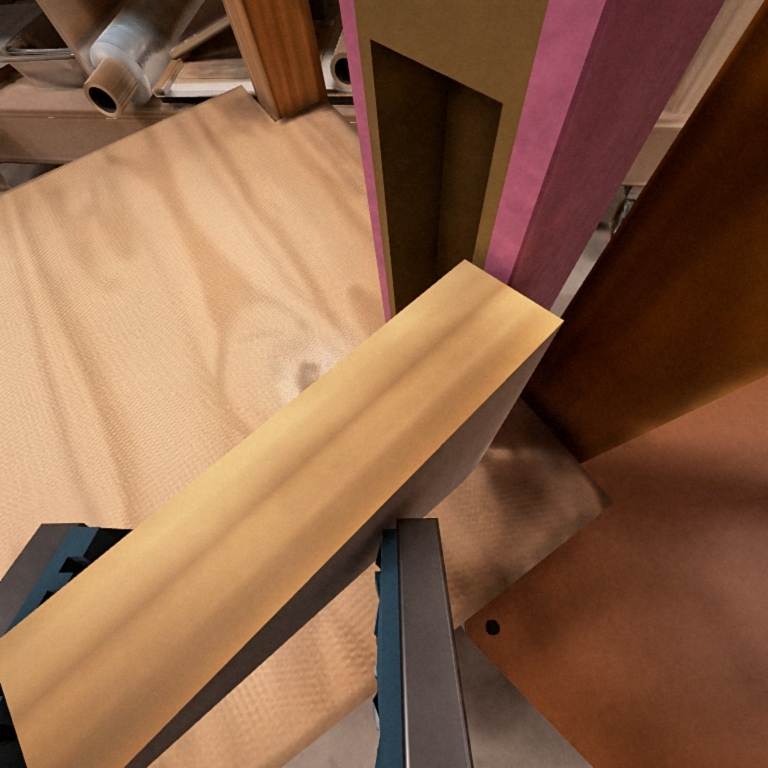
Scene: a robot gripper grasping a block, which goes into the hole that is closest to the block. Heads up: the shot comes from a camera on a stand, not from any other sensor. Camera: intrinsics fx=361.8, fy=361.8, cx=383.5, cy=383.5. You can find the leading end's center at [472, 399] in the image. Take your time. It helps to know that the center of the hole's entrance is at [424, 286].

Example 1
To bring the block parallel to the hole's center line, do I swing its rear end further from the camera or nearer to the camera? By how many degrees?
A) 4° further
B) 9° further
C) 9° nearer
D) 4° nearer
A
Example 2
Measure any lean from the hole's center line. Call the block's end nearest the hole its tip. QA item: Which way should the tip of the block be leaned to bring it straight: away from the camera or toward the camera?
The tip should be leaned 4° toward the camera.
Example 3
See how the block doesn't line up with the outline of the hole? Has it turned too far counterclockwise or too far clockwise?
counterclockwise
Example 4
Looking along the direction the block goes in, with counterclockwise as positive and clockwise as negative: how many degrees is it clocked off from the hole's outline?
2°
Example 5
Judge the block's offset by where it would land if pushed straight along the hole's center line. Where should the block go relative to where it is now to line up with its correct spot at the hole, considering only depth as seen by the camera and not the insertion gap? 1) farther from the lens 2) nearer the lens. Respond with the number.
2
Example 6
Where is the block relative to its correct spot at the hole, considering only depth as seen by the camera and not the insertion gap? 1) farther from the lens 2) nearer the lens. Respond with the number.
1
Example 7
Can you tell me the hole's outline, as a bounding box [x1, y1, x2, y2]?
[369, 38, 503, 390]
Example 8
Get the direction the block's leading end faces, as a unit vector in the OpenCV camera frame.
[0.72, -0.63, 0.29]
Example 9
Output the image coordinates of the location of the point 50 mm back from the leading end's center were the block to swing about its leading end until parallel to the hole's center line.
[316, 547]
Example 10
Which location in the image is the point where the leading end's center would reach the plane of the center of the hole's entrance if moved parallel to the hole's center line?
[487, 385]
